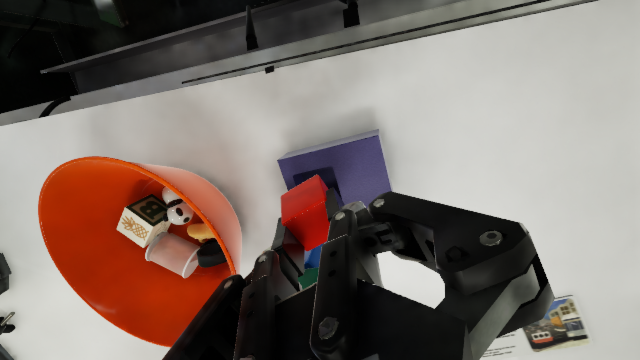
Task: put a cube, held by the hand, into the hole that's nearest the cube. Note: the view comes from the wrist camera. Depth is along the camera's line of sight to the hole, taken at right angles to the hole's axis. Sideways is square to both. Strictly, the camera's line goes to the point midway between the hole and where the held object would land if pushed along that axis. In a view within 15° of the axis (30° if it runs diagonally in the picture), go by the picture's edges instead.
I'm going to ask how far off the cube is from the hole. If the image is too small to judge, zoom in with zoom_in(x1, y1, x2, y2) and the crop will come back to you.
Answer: zoom_in(270, 140, 370, 240)
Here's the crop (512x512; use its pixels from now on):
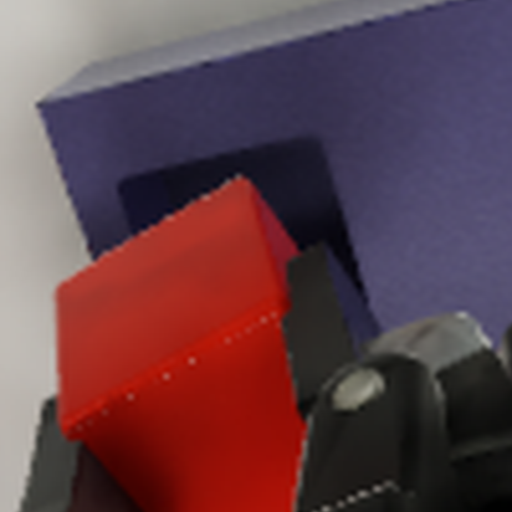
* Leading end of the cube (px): [203, 305]
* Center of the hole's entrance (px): [245, 255]
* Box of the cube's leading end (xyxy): [47, 169, 350, 427]
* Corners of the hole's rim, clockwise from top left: [113, 178], [318, 131], [377, 331], [178, 367]
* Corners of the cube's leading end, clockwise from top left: [47, 283], [244, 169], [350, 325], [166, 427]
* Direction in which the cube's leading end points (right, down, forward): [-0.14, -0.49, 0.86]
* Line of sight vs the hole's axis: 27°
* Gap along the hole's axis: 16.9 mm
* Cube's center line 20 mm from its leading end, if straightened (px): [161, 375]
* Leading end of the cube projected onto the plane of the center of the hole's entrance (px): [233, 256]

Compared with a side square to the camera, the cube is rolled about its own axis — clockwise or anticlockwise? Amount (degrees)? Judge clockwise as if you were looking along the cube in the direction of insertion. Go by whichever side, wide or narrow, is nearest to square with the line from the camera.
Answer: Anticlockwise, 22°

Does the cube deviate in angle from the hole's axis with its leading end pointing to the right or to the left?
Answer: Left

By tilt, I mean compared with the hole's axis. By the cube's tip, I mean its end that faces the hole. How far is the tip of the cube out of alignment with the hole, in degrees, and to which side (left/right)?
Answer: 22 degrees, left

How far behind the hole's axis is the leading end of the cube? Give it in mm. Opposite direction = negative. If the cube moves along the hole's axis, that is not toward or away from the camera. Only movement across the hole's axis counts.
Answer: 1.1

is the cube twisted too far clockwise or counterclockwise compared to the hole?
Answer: counterclockwise
